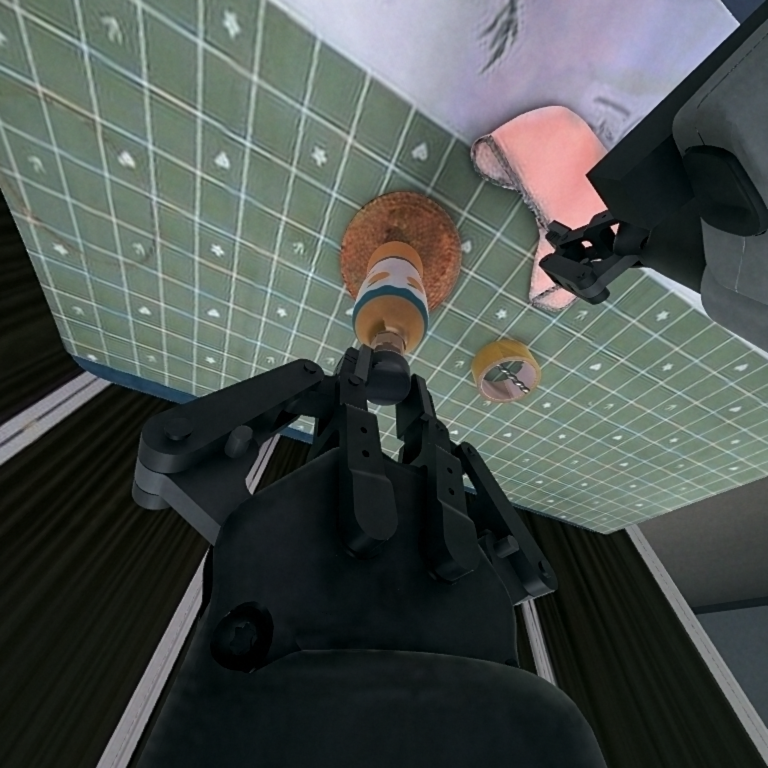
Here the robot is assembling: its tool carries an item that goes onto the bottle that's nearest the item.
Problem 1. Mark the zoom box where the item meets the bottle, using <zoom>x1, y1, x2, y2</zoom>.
<zoom>330, 320, 430, 420</zoom>
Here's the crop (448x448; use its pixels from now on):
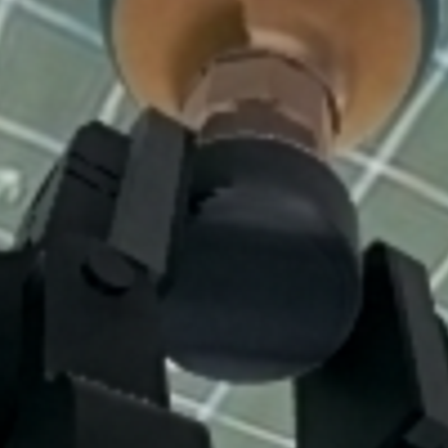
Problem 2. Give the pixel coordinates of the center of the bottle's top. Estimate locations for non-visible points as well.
[254, 165]
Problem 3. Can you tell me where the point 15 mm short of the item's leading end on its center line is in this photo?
[243, 289]
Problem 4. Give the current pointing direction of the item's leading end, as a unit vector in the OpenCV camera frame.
[0.06, -0.59, 0.80]
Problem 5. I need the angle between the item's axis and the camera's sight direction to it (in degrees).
33°
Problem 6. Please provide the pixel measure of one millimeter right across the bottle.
6.6
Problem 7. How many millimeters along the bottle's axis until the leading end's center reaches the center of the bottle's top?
21.2 mm
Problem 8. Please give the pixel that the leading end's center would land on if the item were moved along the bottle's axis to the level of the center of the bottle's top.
[257, 138]
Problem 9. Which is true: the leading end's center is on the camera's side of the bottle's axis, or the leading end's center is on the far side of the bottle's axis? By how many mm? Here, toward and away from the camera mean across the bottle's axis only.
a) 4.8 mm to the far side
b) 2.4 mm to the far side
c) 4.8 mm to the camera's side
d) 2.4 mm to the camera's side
c
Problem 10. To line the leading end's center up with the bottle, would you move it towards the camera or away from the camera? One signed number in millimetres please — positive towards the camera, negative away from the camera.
-4.8
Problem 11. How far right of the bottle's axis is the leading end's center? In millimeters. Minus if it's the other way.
0.1
